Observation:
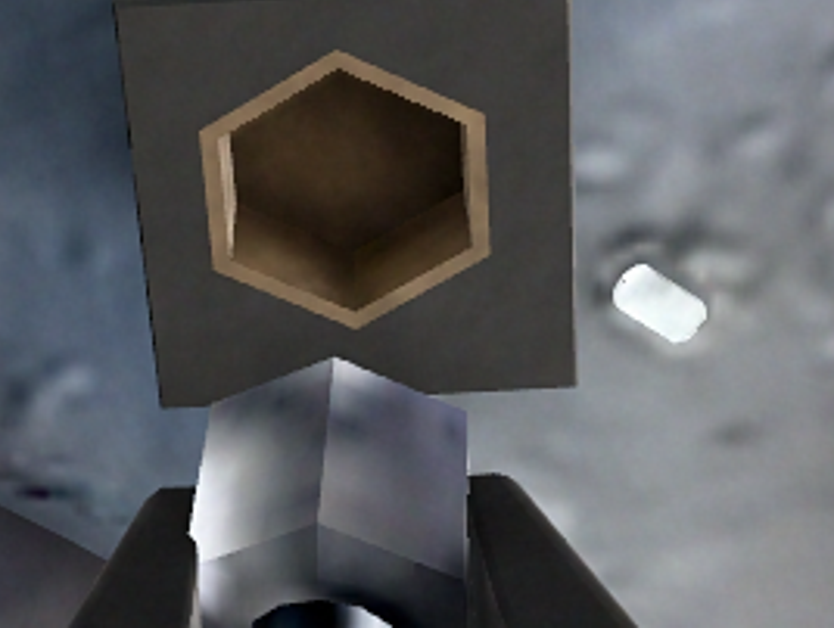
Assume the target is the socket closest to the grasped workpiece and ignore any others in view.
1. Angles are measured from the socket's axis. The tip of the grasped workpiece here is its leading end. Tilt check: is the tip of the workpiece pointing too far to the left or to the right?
right
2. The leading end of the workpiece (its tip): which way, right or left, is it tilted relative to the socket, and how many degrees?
Right, 5°
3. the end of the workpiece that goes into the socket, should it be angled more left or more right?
left
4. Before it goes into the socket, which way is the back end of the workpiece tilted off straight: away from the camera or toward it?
The back end is tilted 13° away from the camera.
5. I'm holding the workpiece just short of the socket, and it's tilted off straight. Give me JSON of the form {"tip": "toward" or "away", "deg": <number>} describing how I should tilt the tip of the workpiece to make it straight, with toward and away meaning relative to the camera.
{"tip": "away", "deg": 13}
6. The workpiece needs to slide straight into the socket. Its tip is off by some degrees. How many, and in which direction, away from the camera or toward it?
13 degrees, toward the camera.
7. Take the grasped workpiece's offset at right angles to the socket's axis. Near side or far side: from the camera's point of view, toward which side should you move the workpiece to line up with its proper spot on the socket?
Near side
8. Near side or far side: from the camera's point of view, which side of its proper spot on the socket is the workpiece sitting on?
Far side
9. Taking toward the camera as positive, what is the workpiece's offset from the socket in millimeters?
-8.0 mm
